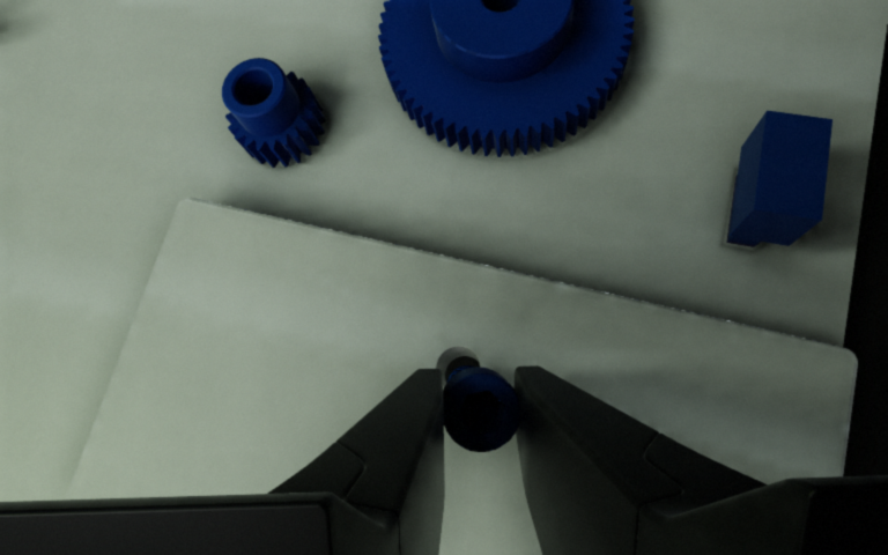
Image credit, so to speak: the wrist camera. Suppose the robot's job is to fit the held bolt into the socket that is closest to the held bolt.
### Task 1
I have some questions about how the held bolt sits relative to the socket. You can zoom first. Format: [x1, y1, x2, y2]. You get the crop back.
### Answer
[390, 310, 530, 450]
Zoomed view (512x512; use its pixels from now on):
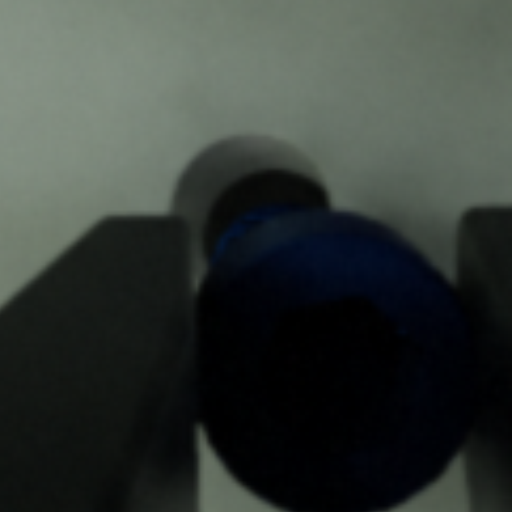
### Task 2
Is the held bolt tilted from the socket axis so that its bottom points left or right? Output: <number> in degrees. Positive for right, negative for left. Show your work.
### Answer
Bottom at [281, 275]
20 mm back along its center line: [319, 341]
If it were straight, that would be at [242, 234]
The difference has a component of 74.0 px right
At about 21.16 px/mm, that's 74.0 / 21.16 = 3.5 mm
Its top leans asin(3.5 / 20) = 10° that way, so its bottom points left
So: -10
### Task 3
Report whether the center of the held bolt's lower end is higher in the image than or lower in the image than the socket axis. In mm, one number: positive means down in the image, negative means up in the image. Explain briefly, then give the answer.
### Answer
Bottom at [281, 275], socket at [251, 213]
Gap along the axis ≈ 2.5 mm
Pushed straight in, it lands at [285, 279]
Its miss has a component of 65.8 px down in the image
Scale that way ≈ 17.79 px/mm
Offset = 65.8 / 17.79 = 3.7 mm
So: 3.7
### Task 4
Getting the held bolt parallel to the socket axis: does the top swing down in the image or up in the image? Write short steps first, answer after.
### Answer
Bottom at [281, 275]
20 mm back along its center line: [319, 341]
If it were straight, that would be at [242, 234]
The difference has a component of 106.3 px down in the image
At about 21.46 px/mm, that's 106.3 / 21.46 = 5.0 mm
Its top leans asin(5.0 / 20) = 14° that way, so its bottom points up in the image
So: up
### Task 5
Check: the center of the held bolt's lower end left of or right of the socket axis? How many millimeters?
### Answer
1.9 mm right
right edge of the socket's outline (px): [330, 212]
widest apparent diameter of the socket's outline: 160 px
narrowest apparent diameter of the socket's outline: 156 px
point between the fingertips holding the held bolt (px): [318, 322]
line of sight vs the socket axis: 9°
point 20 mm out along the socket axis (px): [207, 164]
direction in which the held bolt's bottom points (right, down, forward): [-0.05, 0.01, 1.00]
